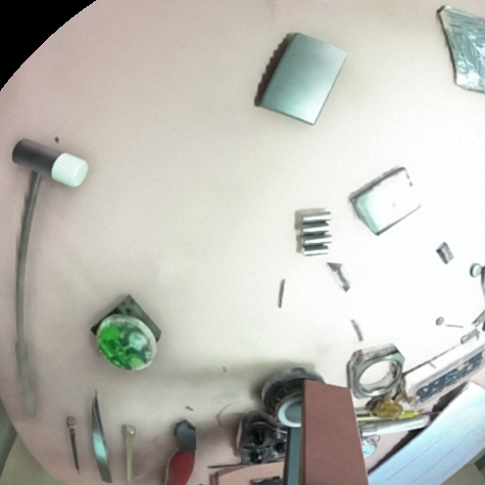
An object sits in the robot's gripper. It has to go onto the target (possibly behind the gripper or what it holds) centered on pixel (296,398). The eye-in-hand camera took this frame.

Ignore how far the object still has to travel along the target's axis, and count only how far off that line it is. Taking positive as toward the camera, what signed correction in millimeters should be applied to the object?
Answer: -4.2 mm
